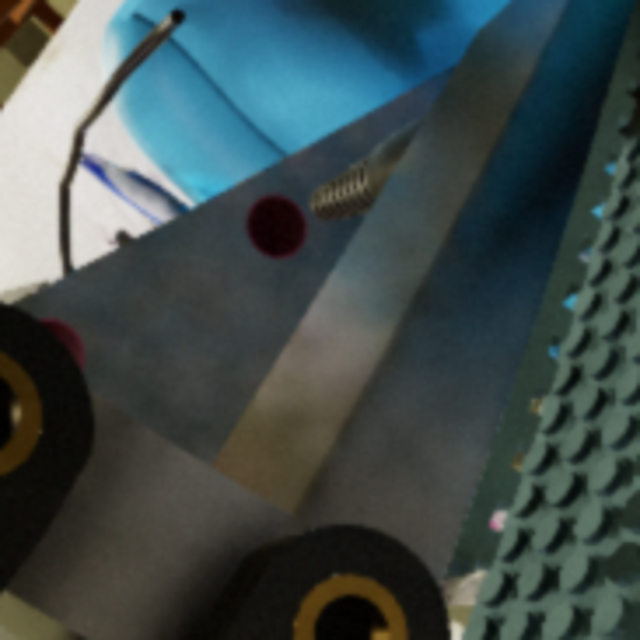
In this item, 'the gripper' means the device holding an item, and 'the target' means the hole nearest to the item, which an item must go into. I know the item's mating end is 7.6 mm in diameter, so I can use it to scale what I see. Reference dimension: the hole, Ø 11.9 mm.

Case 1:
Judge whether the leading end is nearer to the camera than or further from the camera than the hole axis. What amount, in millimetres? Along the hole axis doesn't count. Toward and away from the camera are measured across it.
1.6 mm further
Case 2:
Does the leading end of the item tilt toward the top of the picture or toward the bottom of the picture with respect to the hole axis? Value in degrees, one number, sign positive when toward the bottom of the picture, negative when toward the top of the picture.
0
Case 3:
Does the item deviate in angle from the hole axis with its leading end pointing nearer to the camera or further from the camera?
Further
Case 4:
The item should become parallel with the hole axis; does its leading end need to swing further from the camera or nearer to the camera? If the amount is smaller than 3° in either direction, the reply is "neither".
Nearer
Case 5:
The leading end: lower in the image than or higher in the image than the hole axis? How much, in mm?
0.1 mm higher
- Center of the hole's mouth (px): [277, 226]
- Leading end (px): [324, 205]
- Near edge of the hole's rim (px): [251, 237]
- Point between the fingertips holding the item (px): [636, 78]
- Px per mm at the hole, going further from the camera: 4.6
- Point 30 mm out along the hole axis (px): [345, 196]
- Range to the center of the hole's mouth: 21.3 cm
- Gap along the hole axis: 18.7 mm
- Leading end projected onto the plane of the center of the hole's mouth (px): [283, 223]
